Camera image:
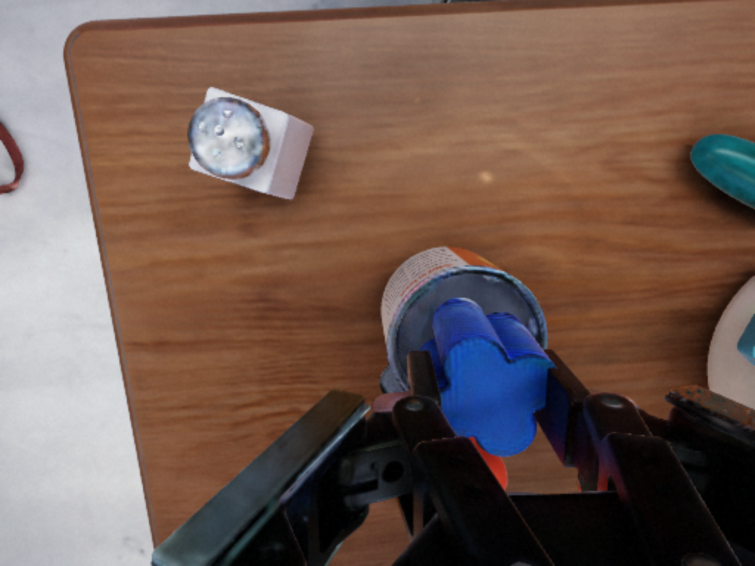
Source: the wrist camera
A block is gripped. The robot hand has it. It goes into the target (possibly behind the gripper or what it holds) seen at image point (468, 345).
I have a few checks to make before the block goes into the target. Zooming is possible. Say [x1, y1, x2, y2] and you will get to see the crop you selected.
[310, 210, 590, 490]
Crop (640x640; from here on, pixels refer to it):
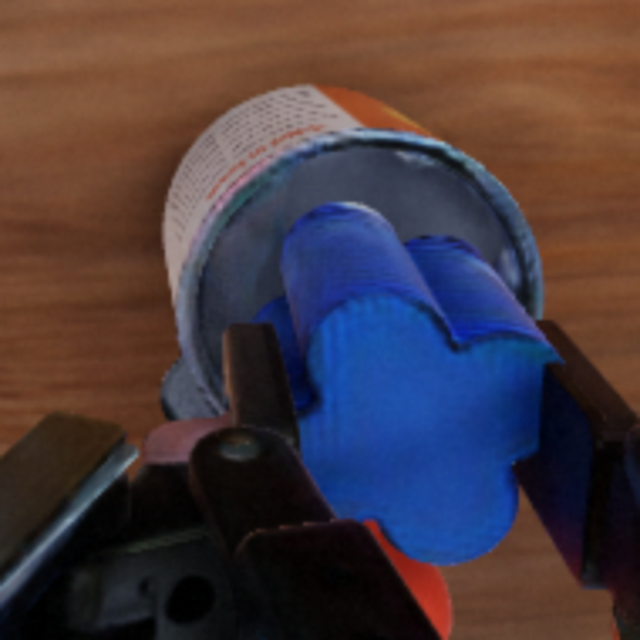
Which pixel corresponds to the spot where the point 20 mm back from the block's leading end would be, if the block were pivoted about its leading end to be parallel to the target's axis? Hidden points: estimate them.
(397, 362)
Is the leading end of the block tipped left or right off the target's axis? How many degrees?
3.6° right
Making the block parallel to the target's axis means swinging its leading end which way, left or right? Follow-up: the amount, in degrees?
3.6° left
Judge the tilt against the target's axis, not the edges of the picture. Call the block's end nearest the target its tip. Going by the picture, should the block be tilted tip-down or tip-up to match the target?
tip-down
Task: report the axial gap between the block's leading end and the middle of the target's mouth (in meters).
0.0041
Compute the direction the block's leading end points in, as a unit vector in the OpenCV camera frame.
[0.02, -0.27, 0.96]
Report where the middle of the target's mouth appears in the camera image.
(361, 310)
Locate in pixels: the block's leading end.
(367, 316)
